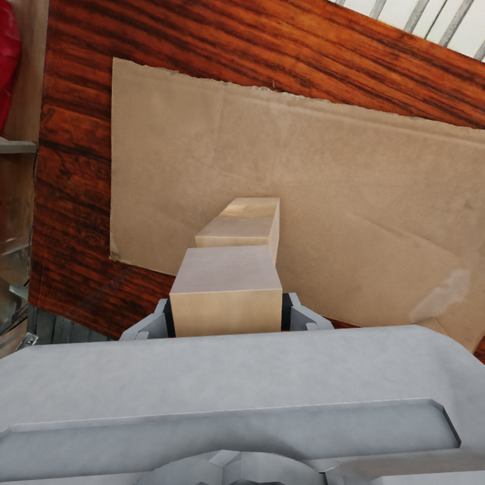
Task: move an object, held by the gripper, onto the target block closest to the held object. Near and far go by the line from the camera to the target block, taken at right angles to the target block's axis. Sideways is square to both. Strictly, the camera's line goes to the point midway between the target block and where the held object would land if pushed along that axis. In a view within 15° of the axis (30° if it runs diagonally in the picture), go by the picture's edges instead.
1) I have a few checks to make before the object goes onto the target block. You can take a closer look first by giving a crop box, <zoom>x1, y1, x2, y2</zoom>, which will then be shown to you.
<zoom>160, 190, 310, 340</zoom>
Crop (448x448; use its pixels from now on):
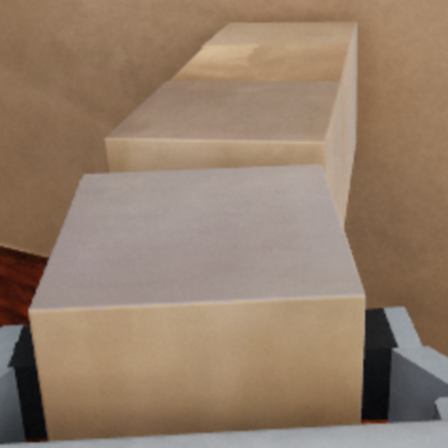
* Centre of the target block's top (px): (218, 248)
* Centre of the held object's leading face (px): (208, 276)
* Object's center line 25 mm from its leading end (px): (206, 333)
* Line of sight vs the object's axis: 31°
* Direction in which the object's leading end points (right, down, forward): [-0.03, -0.38, 0.93]
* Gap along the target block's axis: 9 mm
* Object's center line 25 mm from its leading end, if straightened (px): (183, 330)
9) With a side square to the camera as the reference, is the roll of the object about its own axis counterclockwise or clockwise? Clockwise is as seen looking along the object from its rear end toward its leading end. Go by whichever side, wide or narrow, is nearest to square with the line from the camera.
Counterclockwise
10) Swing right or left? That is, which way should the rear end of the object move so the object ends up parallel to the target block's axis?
Left
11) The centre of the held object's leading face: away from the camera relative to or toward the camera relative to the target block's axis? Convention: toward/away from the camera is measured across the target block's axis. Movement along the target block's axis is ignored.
Away
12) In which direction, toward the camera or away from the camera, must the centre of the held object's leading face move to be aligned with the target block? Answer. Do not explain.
Toward
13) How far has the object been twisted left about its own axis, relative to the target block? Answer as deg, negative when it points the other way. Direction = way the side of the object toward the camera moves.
-1
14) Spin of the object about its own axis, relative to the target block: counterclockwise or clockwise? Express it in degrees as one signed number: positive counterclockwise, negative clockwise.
-1
